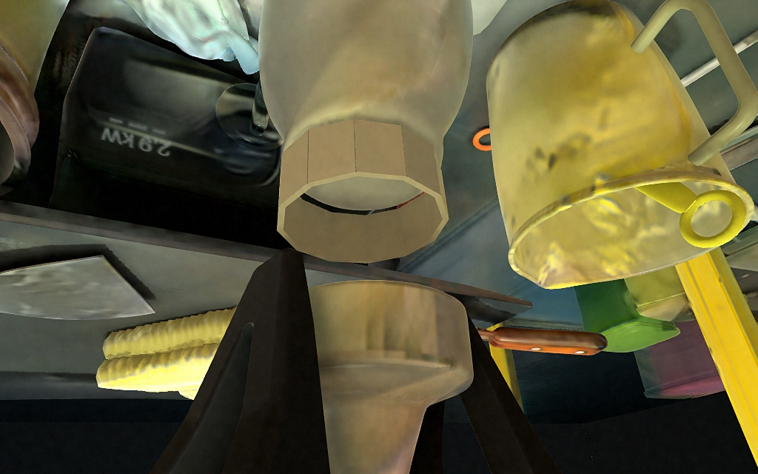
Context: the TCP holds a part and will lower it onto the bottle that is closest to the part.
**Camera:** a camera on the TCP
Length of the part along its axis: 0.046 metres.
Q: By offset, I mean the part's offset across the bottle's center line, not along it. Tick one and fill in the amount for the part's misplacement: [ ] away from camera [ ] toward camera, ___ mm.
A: Away from camera, 10.1 mm

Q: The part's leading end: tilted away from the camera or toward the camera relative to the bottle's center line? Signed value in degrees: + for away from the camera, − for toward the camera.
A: 1

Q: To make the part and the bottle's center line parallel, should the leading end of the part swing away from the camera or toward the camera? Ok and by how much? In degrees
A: Toward, 1 degree

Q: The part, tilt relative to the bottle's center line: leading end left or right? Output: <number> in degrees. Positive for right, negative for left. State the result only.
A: 0

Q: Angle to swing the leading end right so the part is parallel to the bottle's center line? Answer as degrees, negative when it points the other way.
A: 0

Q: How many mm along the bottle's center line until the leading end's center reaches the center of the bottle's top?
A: 18.1 mm

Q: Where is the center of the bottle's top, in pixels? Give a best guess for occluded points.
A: [362, 224]

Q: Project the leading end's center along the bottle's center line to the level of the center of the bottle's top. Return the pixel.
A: [364, 246]

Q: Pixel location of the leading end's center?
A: [368, 315]

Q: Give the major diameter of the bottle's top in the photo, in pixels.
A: 169 px

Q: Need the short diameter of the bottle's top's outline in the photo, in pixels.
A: 90 px

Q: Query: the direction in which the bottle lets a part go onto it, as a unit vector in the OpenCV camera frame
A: [-0.06, -0.87, 0.50]
